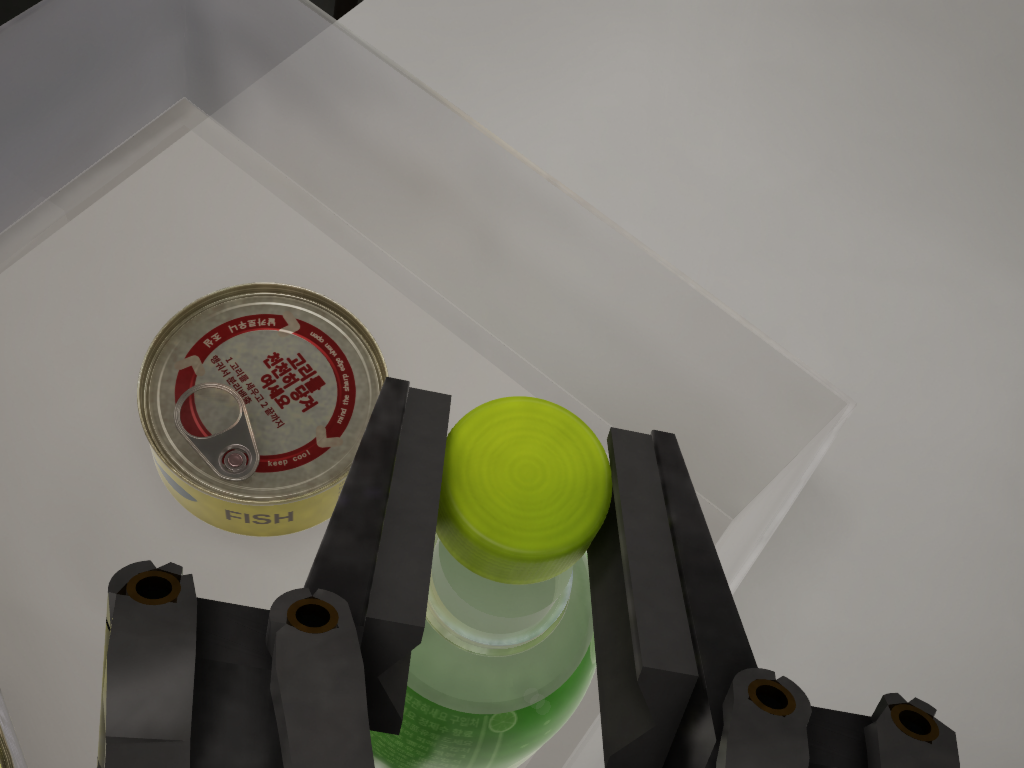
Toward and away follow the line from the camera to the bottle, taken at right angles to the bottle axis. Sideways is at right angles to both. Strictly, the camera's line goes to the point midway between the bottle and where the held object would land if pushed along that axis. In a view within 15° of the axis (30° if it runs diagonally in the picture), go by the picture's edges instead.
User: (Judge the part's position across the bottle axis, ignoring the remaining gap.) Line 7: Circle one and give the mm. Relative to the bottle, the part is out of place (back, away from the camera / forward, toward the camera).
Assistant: Back, away from the camera, 3 mm

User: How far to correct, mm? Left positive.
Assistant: -3 mm

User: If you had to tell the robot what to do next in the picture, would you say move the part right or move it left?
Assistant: I'd say move it right.

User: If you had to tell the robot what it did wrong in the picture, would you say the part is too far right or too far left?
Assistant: I'd say it's too far left.
